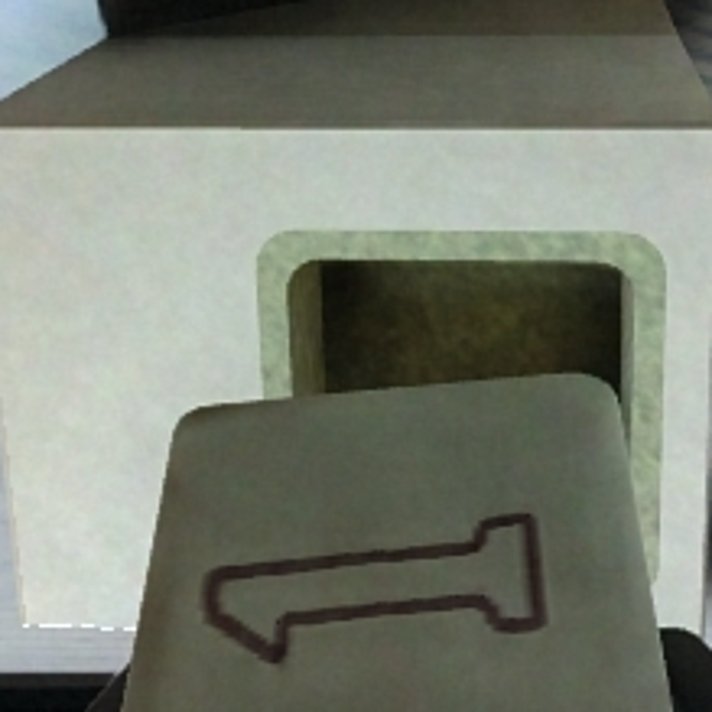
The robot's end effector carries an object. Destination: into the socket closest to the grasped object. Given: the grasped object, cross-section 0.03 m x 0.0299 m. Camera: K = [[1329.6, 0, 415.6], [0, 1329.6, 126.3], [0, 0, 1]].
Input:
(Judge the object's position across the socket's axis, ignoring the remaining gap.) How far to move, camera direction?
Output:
6 mm away from the camera.
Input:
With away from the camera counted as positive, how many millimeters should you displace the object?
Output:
6 mm
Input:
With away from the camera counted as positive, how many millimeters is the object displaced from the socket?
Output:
-6 mm
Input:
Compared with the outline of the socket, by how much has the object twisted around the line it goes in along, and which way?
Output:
Anticlockwise, 5°.
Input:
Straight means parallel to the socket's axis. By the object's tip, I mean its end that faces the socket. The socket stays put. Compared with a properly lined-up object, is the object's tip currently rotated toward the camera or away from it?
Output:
The tip is rotated 20° toward the camera.
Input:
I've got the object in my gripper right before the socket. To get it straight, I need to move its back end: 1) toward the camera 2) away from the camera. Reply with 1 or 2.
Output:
1
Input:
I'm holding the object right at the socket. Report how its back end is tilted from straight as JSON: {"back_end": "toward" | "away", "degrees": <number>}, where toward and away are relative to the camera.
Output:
{"back_end": "away", "degrees": 20}
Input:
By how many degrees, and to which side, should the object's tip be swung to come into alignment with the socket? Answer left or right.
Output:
8 degrees, right
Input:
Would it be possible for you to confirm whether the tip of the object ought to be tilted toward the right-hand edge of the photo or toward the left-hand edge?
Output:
It ought to be tilted toward the right-hand edge.
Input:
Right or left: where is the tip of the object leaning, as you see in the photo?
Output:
left
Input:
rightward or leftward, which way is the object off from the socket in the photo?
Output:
leftward
